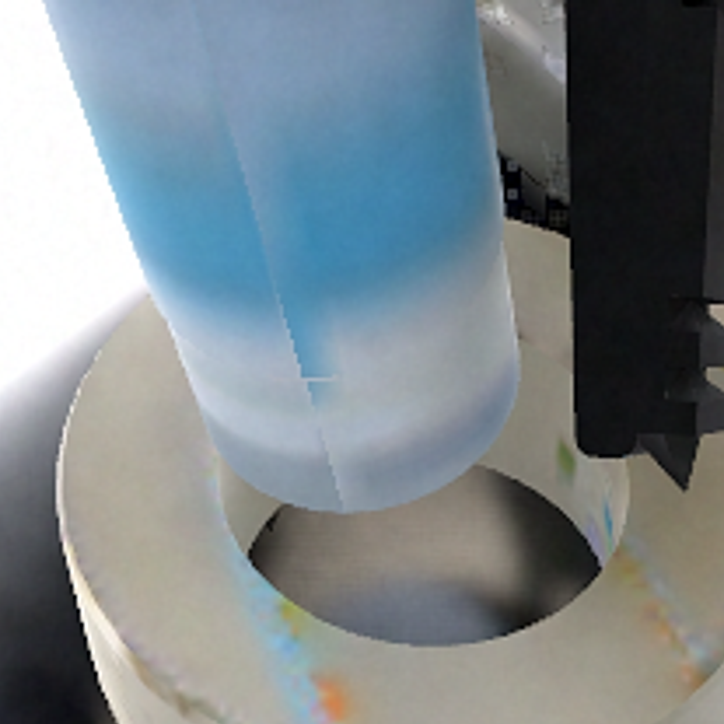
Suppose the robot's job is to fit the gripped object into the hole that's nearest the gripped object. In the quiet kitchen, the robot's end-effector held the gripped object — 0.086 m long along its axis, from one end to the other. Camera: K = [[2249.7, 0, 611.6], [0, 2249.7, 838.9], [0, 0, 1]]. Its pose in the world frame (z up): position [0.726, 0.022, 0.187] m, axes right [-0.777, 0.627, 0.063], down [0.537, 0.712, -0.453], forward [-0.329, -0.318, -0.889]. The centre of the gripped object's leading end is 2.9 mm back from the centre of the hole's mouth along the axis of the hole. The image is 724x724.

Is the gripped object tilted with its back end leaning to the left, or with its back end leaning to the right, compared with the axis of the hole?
left
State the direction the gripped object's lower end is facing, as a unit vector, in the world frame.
[-0.12, 0.03, -0.99]
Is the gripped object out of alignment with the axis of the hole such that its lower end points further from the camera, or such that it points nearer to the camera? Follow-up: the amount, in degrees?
2.4° further
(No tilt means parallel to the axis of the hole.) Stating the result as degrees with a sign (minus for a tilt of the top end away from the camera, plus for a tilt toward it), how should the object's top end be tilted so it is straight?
-2.4°
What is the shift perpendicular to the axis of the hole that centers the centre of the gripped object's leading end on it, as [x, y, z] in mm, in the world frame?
[0.0, 7.1, 0.0]
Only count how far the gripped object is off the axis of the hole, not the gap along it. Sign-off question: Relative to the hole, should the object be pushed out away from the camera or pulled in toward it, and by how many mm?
In toward the camera, 6 mm
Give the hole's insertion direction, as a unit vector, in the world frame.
[0.00, 0.00, -1.00]
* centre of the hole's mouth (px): (424, 474)
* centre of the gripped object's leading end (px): (360, 378)
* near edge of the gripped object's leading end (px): (365, 514)
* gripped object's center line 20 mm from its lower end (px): (309, 175)
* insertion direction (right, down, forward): [-0.06, 0.45, 0.89]
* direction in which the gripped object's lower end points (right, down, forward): [0.05, 0.41, 0.91]
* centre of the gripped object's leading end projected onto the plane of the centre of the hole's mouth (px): (362, 405)
